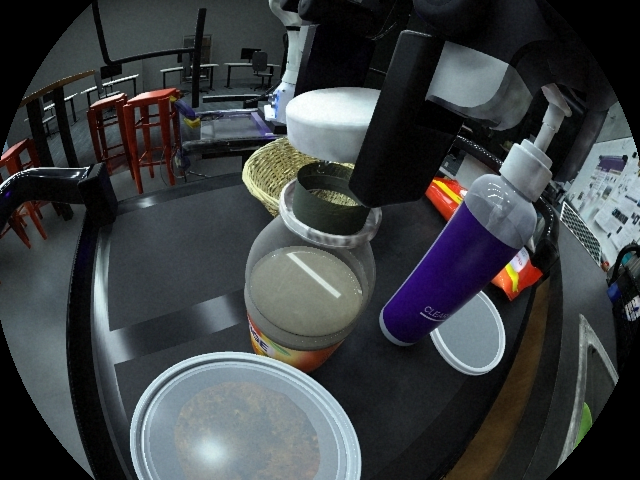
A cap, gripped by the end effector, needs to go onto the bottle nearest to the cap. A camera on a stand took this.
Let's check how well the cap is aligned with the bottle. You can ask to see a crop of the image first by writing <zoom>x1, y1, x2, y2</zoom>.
<zoom>250, 0, 500, 250</zoom>
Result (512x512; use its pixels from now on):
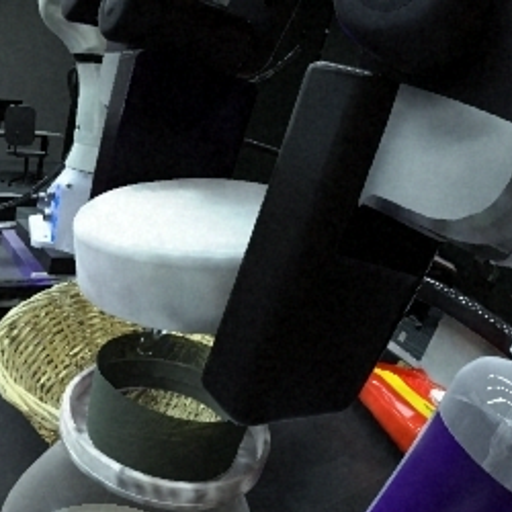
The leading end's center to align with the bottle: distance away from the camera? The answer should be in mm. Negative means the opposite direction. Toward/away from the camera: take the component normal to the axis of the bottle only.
0.4
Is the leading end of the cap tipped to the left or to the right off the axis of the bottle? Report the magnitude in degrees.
Right, 12°
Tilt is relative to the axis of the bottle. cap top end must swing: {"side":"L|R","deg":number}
{"side":"R","deg":12}
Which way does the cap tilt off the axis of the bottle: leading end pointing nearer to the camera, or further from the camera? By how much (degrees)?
Further, 10°
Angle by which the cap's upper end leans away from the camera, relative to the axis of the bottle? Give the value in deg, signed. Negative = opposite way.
-10
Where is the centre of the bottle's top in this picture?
[172, 410]
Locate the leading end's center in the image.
[208, 269]
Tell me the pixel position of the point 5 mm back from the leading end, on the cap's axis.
[209, 236]
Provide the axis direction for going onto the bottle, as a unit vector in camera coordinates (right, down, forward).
[-0.20, 0.70, 0.69]
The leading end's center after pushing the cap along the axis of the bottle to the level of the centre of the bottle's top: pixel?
[167, 410]
